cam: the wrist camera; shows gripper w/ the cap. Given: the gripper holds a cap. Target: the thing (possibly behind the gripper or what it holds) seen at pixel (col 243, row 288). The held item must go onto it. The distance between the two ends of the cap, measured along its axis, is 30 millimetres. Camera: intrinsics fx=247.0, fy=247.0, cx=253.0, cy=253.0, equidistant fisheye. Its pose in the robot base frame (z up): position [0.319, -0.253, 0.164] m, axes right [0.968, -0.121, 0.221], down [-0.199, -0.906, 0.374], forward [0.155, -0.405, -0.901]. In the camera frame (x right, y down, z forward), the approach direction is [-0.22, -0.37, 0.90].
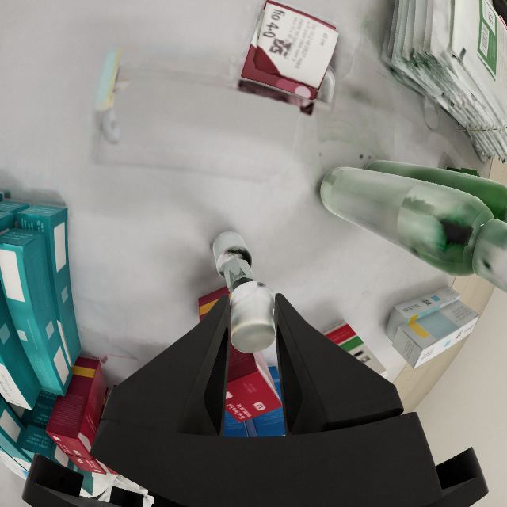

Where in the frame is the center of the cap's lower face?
[251, 298]
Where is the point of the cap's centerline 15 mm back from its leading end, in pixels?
[252, 317]
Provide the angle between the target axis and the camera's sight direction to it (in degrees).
32 deg
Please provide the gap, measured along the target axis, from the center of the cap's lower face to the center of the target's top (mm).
16.8 mm
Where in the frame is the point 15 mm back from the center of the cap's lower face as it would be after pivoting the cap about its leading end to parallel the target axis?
[258, 316]
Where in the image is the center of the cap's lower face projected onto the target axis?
[250, 304]
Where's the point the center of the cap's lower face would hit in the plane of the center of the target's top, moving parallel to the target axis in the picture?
[245, 282]
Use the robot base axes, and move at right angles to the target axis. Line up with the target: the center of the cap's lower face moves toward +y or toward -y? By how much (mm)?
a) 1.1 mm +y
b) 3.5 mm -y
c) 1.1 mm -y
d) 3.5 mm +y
b
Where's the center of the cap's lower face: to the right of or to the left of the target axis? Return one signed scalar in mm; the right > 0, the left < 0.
1.8
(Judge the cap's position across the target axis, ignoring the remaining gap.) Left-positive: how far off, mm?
-1.8 mm
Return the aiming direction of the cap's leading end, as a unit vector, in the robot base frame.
[0.19, 0.00, -0.98]
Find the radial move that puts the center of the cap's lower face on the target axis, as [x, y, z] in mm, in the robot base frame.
[-1.2, -3.5, 0.0]
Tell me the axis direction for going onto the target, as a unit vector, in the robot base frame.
[0.00, 0.00, -1.00]
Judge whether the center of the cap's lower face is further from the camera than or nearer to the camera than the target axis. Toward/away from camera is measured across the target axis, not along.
nearer
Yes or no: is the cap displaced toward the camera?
Yes
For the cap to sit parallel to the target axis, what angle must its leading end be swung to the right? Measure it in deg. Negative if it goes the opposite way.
-11
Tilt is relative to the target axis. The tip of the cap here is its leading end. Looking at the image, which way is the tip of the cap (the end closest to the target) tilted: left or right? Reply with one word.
right
